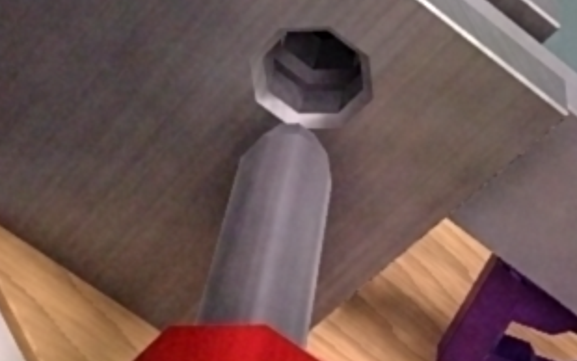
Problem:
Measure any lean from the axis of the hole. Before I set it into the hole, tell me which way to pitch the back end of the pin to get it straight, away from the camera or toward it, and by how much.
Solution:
Away from the camera by 2°
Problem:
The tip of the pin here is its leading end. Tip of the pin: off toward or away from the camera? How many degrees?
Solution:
Away, 2°
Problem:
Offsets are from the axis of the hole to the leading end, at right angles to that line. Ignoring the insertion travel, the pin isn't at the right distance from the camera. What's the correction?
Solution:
Bring it closer to the camera.
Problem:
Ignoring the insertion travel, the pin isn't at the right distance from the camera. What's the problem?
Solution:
It's too far from the camera.
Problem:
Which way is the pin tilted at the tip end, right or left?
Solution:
Left
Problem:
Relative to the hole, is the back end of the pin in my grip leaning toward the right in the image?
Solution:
Yes
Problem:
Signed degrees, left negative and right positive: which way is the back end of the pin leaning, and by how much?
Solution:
+2°
